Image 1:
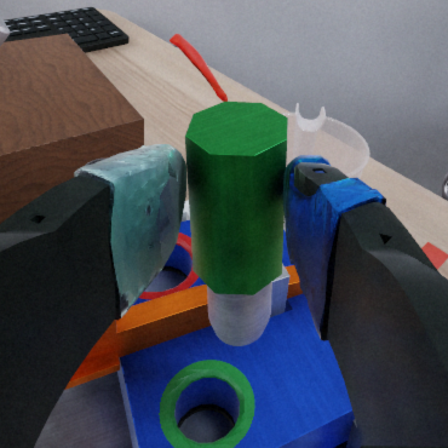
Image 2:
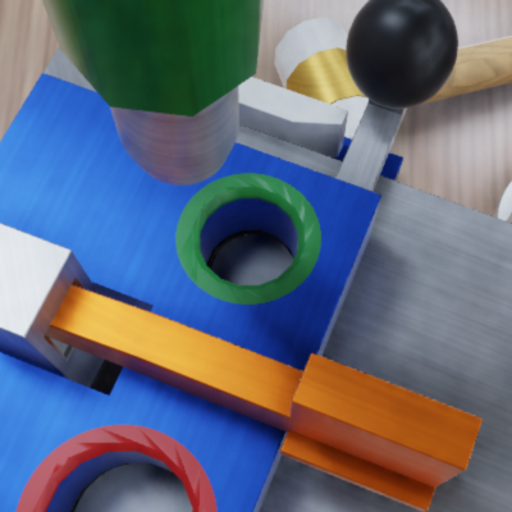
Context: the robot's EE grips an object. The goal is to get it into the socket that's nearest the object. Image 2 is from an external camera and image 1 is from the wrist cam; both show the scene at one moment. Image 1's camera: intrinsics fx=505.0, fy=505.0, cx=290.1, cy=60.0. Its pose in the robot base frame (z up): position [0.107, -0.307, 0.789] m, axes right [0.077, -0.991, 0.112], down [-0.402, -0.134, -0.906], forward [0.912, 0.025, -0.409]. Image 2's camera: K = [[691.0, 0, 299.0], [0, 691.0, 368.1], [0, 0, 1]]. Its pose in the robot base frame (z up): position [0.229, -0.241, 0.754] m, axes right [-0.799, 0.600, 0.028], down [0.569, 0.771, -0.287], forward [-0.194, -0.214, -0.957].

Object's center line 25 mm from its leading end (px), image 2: x=163, y=20
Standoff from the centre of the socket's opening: 2.73 cm
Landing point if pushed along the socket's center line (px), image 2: x=201, y=230

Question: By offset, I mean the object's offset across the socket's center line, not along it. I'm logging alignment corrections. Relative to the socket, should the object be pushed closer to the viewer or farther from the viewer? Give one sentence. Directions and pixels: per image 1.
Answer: It should be pushed closer to the viewer.

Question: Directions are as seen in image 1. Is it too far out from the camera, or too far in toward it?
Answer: Too far out from the camera, 5.6 mm.

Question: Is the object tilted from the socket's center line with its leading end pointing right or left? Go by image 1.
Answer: Right

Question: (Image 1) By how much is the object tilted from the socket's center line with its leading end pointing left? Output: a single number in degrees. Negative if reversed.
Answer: -4.4
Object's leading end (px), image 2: x=181, y=142
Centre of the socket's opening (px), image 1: x=207, y=404
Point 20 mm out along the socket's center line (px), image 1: x=211, y=358
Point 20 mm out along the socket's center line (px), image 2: x=243, y=177
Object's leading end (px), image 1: x=240, y=322
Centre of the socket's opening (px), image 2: x=248, y=236

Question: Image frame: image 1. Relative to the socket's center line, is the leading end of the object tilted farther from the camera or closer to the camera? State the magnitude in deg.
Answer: Farther, 0.2°
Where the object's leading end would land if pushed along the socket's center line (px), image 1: x=233, y=386
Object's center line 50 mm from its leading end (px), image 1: x=238, y=174
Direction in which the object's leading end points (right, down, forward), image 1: [-0.04, 0.91, 0.42]

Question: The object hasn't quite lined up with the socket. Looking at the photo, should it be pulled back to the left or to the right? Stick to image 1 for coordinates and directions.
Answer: It should be pulled back to the left.

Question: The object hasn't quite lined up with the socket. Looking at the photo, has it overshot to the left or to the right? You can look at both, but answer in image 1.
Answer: It has overshot to the right.

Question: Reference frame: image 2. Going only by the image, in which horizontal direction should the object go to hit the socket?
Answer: Rightward
